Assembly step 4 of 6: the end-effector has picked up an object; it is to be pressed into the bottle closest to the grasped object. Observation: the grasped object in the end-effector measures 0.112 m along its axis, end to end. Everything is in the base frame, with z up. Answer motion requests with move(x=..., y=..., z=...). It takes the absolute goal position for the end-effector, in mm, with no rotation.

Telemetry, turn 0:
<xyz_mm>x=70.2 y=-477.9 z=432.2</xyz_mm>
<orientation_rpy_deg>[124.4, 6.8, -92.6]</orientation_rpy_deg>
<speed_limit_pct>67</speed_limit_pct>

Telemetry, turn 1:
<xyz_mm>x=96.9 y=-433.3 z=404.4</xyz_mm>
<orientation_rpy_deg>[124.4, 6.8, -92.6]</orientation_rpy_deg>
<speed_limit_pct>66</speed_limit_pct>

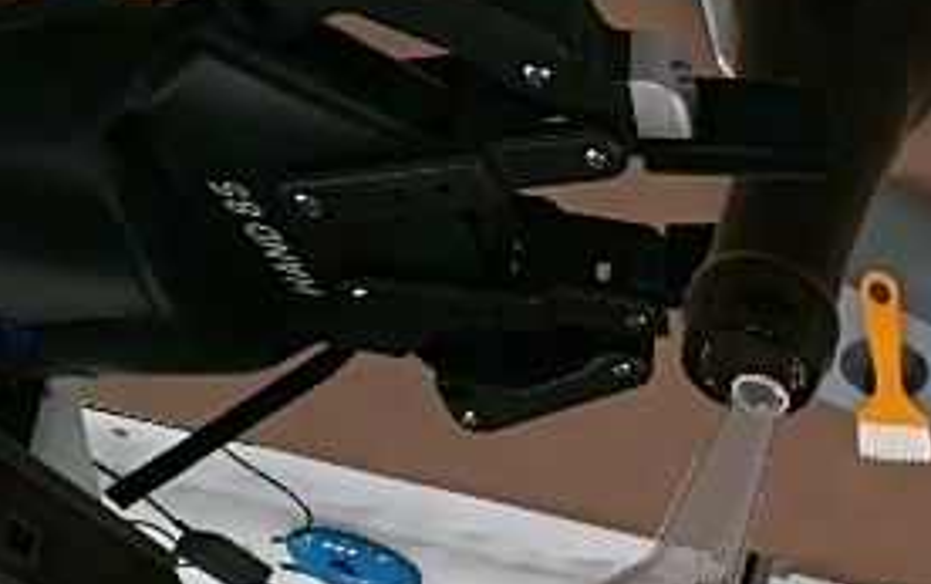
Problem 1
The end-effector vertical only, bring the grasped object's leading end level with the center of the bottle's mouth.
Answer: move(x=96.9, y=-433.3, z=402.7)
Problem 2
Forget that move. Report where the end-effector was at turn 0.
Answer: x=70.2 y=-477.9 z=432.2
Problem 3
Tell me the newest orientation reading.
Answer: [124.4, 6.8, -92.6]
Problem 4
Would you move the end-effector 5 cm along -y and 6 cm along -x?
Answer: move(x=36.9, y=-483.3, z=404.4)
